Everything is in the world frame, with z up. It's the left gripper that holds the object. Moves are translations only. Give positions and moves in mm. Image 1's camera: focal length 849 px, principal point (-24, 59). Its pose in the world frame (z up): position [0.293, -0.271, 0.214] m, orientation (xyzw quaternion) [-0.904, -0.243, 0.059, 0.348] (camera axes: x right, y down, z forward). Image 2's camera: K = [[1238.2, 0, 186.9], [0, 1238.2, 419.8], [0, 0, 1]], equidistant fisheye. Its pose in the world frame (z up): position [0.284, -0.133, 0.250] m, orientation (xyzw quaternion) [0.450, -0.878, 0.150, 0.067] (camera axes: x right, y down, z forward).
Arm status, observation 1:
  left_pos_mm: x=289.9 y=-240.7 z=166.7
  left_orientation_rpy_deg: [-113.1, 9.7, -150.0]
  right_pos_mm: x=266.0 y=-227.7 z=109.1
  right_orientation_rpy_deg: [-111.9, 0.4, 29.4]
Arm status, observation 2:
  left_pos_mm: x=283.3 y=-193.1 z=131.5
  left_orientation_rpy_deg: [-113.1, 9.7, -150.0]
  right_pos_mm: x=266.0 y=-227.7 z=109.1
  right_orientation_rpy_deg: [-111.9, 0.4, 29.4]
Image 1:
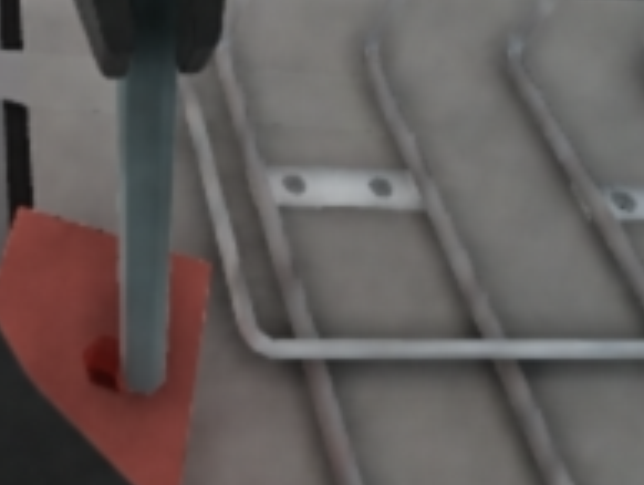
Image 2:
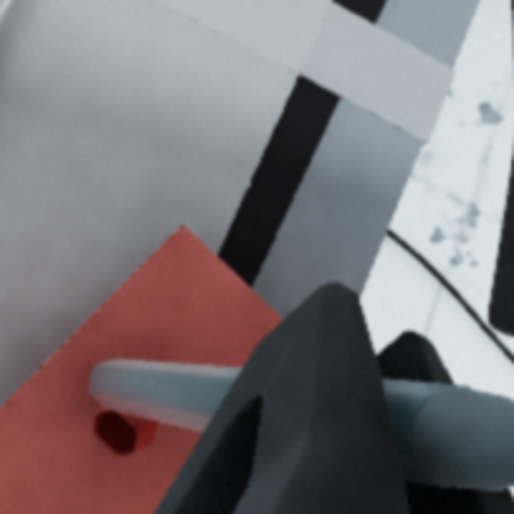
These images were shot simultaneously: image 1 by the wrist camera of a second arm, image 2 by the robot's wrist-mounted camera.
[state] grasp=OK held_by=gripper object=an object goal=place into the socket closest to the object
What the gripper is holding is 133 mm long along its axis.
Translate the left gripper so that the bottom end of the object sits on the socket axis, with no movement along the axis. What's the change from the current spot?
x=-6.5 y=0.8 z=0.0
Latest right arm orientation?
[-111.9, 0.4, 29.4]
